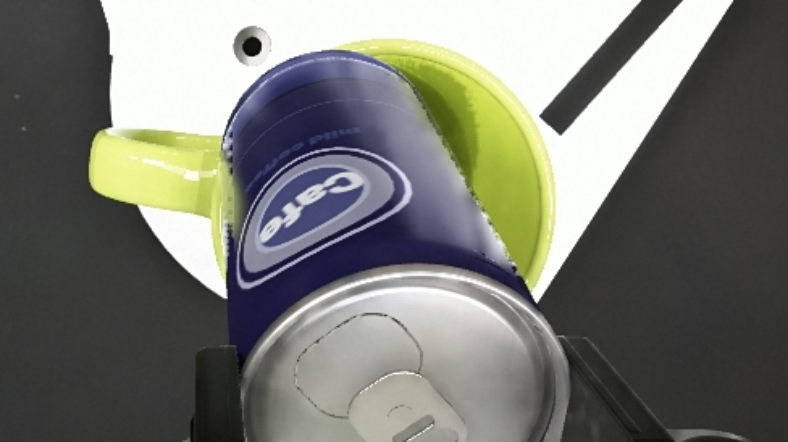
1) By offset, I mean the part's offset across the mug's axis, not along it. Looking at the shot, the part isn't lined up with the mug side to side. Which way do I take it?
Right
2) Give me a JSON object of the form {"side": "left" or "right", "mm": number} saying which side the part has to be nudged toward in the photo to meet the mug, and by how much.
{"side": "right", "mm": 15.0}
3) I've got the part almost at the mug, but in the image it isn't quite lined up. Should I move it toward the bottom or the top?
bottom
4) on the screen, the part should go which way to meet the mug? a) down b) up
a
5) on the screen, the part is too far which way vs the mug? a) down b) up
b
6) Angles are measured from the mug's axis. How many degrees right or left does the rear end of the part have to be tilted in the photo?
3° left.
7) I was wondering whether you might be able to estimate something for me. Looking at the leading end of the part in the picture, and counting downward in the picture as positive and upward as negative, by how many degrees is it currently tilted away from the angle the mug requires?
-17°
